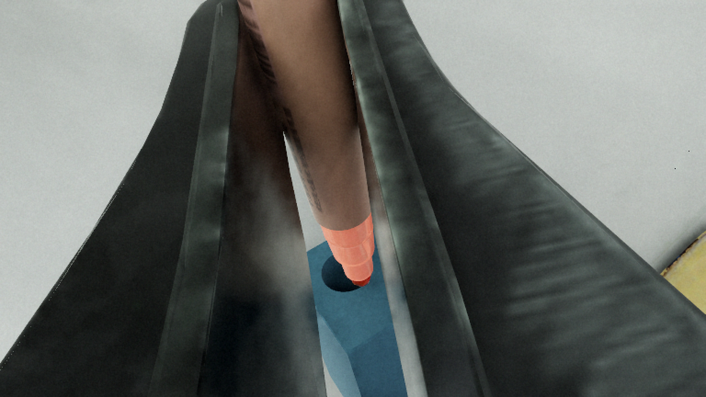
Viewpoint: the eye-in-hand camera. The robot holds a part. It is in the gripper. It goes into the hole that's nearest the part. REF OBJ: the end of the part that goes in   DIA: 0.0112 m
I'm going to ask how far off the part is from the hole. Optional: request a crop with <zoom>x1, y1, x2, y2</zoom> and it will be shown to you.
<zoom>230, 80, 520, 370</zoom>
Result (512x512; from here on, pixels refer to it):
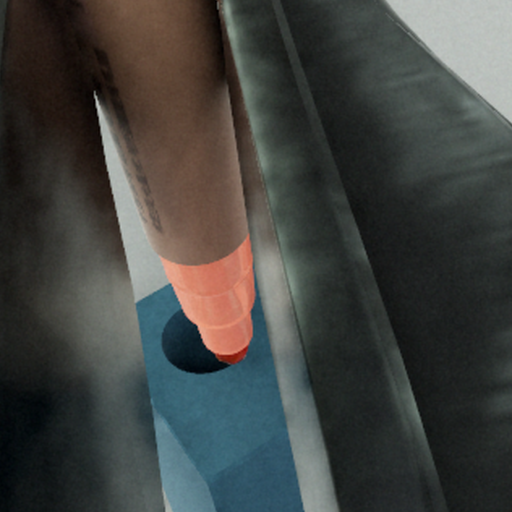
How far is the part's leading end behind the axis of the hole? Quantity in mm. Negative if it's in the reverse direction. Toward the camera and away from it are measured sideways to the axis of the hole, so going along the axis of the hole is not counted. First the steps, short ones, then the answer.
Leading end at (235, 357), hole at (206, 335)
Gap along the axis ≈ 3.1 mm
Pushed straight in, it lands at (238, 372)
Its miss has a component of 43.9 px toward the viewer
Scale that way ≈ 6.36 px/mm
Offset = 43.9 / 6.36 = 6.9 mm
=> -6.9
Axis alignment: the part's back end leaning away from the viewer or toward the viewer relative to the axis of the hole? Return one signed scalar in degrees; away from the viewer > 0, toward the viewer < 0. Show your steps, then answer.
If it were straight, the part would be seen about 37° from end-on
It's seen about 31° from end-on
Its back end leans 37 - 31 = 6° toward the viewer, so its leading end points away from the viewer
=> -6
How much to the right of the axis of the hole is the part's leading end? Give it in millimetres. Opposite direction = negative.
2.8
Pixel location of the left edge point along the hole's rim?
(161, 347)
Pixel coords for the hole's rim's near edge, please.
(215, 371)
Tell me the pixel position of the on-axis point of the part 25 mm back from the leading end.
(202, 231)
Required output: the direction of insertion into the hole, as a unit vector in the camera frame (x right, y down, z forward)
[0.16, 0.70, 0.70]
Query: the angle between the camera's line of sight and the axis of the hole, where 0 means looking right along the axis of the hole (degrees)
38
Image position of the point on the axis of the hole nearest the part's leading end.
(202, 320)
